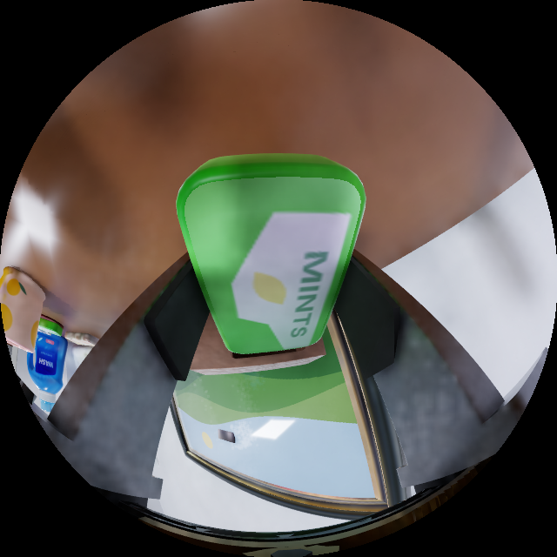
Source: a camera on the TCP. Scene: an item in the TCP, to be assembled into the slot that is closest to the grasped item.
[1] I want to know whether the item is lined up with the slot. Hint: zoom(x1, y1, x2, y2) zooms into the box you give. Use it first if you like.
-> zoom(120, 80, 460, 420)
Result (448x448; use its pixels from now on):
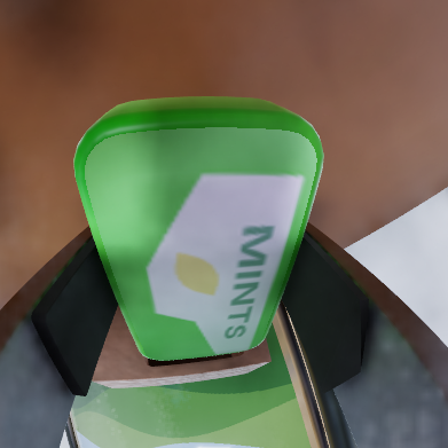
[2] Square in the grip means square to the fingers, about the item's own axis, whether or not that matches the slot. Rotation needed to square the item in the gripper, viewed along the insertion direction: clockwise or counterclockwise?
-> Clockwise
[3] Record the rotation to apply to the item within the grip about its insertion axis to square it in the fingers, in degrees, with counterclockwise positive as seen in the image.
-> -6°
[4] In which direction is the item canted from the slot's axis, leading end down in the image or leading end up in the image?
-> Down
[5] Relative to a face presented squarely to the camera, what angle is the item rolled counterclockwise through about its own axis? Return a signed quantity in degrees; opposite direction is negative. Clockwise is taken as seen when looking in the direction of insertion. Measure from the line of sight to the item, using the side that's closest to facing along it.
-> 7
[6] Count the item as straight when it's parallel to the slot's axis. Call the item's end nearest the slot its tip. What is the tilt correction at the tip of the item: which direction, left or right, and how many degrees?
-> Left, 7°
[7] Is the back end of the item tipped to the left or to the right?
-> left
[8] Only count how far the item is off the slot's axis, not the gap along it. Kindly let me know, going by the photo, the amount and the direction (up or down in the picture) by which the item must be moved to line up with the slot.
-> Up, 4.7 mm
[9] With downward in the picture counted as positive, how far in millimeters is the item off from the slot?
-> +4.7 mm
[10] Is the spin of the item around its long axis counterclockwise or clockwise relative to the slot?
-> Clockwise
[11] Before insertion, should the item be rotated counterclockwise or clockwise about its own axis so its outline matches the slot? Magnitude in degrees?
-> 2° counterclockwise
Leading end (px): [200, 336]
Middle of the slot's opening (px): [193, 339]
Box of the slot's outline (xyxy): [141, 313, 245, 367]
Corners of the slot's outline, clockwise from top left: [141, 322], [236, 313], [245, 354], [145, 367]
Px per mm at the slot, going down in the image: 1.9
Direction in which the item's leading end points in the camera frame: [-0.02, 0.72, 0.70]
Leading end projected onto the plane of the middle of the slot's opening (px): [195, 348]
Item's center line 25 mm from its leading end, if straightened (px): [209, 316]
